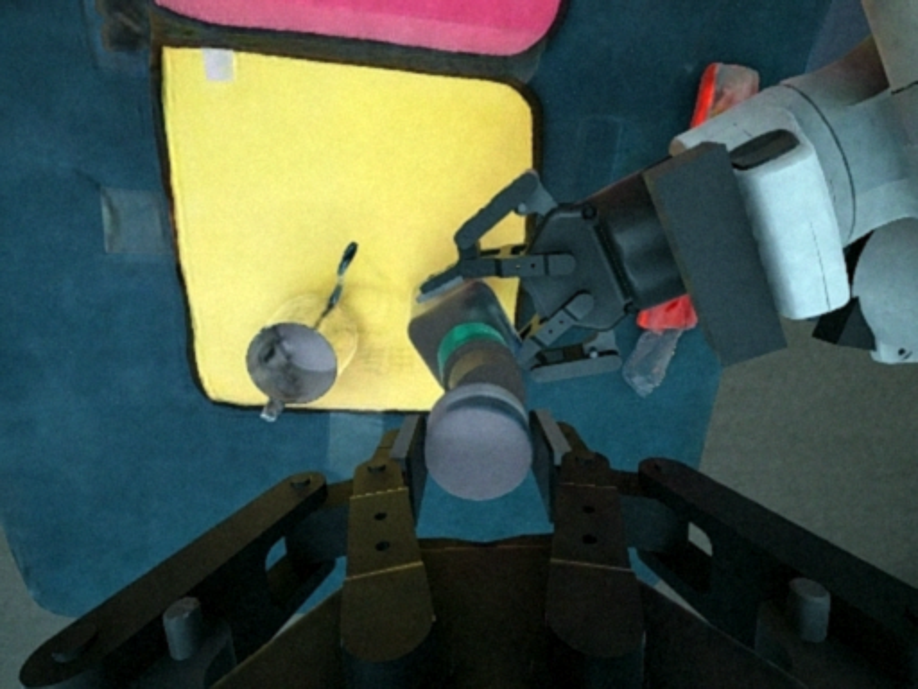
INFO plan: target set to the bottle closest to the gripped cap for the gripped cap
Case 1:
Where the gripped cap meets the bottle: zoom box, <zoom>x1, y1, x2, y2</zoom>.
<zoom>370, 330, 560, 520</zoom>
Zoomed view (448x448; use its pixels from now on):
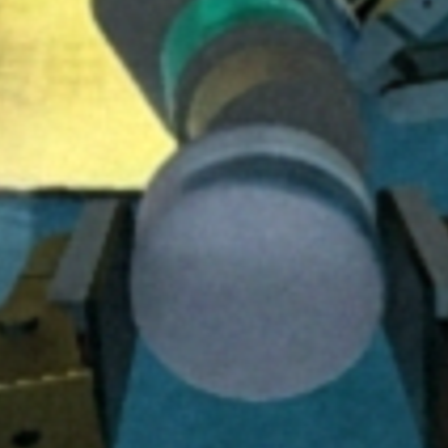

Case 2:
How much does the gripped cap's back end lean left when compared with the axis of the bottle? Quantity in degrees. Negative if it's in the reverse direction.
6

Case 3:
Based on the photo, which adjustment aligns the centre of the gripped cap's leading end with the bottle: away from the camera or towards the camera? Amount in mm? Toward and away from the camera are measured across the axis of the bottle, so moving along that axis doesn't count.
2.8 mm towards

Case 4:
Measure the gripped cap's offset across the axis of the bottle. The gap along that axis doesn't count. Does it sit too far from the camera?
Yes.
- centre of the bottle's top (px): [284, 161]
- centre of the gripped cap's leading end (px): [254, 228]
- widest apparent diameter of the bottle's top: 176 px
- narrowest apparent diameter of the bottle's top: 156 px
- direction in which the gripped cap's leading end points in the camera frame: [0.02, -0.33, 0.94]
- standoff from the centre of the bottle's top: 14.3 mm
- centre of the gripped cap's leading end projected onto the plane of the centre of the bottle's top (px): [244, 189]
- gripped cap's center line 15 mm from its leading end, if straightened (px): [267, 276]
